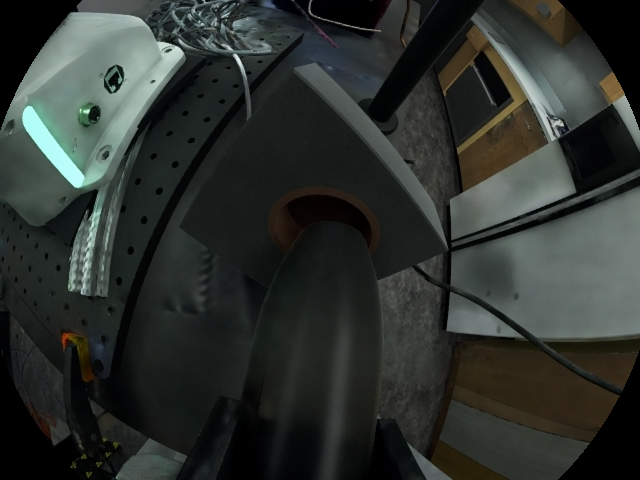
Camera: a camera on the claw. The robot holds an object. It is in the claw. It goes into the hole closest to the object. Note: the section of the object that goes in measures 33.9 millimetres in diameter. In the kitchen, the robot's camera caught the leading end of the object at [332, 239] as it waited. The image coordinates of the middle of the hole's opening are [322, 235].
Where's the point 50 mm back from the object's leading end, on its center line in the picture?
[312, 380]

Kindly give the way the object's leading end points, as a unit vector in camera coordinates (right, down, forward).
[0.14, -0.81, 0.56]

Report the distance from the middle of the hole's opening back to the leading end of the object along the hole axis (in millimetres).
1.7 mm

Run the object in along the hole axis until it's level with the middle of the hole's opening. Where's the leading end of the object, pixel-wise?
[333, 236]

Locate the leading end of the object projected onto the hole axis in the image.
[321, 238]

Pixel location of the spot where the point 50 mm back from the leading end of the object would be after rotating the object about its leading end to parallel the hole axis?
[307, 377]

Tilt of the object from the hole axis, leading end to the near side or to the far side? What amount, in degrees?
Near side, 9°

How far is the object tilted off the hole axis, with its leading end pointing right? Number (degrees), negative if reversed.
-2
